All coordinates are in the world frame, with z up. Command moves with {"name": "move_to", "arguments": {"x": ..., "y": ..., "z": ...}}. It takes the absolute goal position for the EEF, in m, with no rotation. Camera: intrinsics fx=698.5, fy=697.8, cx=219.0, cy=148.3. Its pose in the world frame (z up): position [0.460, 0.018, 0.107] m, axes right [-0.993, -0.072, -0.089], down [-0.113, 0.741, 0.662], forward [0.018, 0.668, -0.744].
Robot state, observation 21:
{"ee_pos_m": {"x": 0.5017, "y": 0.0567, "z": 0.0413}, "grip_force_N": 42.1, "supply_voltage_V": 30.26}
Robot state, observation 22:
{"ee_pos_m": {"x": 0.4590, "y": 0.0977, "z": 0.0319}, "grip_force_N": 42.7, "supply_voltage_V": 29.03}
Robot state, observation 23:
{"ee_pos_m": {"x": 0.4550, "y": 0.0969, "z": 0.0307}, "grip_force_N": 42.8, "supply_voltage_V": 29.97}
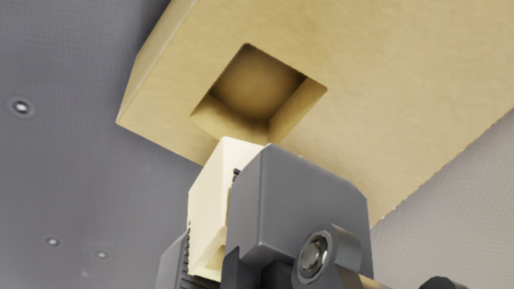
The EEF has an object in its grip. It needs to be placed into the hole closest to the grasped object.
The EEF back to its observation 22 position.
{"name": "move_to", "arguments": {"x": 0.4590, "y": 0.0977, "z": 0.0319}}
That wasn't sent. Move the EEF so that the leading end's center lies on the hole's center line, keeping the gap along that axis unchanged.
{"name": "move_to", "arguments": {"x": 0.4545, "y": 0.0882, "z": 0.0307}}
